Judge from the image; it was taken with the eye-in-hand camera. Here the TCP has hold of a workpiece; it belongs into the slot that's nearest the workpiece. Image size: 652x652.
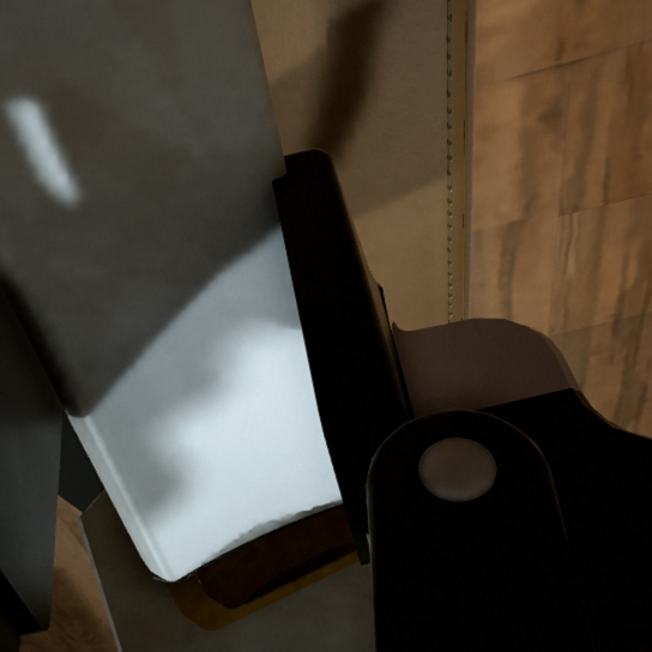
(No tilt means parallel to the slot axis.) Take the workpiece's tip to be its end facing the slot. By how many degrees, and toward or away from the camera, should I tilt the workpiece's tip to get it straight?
8 degrees, away from the camera.
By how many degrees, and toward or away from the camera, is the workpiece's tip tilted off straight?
8 degrees, toward the camera.
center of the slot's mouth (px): x=307, y=526
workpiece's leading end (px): x=251, y=524
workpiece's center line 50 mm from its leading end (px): x=153, y=250
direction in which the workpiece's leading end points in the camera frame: [0.20, 0.73, 0.65]
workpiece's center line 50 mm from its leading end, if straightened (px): x=164, y=293
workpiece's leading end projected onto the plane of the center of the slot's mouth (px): x=258, y=542
